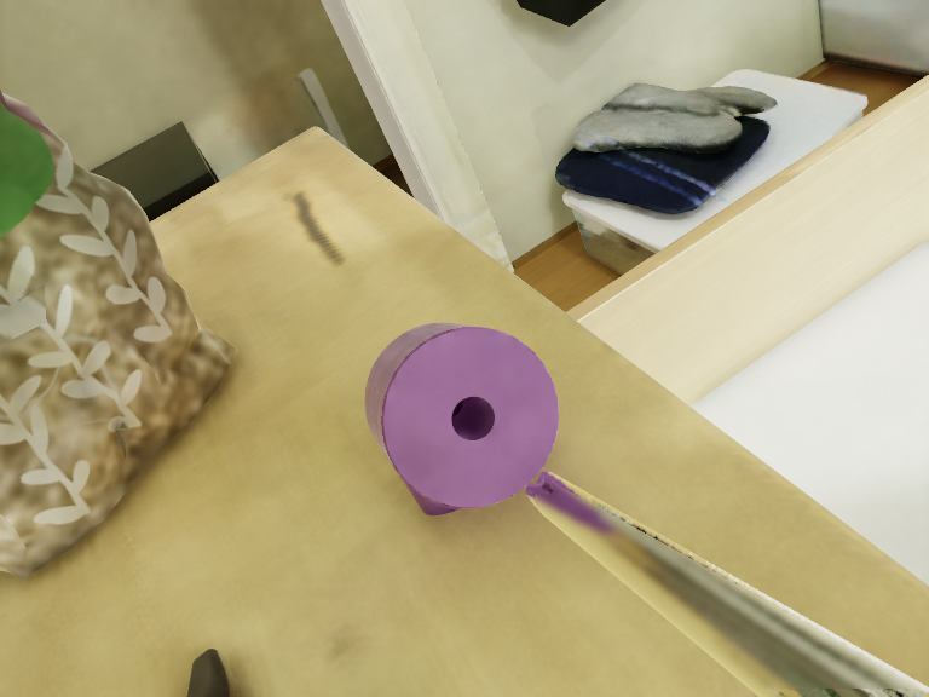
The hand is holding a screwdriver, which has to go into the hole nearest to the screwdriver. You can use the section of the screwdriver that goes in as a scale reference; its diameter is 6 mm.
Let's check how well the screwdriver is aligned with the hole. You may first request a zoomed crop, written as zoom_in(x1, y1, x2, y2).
zoom_in(430, 380, 680, 630)
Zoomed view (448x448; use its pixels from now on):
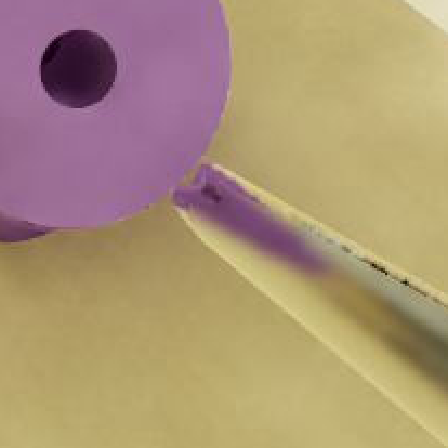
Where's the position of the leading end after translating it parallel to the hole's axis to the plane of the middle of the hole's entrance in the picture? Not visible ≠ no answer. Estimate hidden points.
(119, 136)
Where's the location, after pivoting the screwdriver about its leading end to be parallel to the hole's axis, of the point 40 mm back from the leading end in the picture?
(407, 341)
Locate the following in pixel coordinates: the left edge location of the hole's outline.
(39, 70)
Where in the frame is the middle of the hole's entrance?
(78, 69)
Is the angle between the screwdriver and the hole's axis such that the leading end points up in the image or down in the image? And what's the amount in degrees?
down, 5°
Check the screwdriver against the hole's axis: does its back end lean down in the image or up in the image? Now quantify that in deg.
up, 5°
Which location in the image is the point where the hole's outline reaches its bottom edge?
(78, 108)
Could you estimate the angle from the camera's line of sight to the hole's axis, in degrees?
16°
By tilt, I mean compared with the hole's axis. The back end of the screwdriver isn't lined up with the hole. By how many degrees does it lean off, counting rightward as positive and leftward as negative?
-6°
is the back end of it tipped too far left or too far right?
left
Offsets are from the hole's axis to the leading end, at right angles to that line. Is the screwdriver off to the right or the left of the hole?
It's off to the right.
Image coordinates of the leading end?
(196, 191)
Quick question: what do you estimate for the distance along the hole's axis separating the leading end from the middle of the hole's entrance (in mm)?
25 mm
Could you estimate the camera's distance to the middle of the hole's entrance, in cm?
14.9 cm
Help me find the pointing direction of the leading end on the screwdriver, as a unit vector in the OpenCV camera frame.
[-0.12, 0.02, 0.99]
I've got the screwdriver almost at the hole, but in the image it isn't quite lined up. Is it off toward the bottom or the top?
bottom
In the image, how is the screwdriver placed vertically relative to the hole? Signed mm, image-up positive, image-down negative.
-7 mm
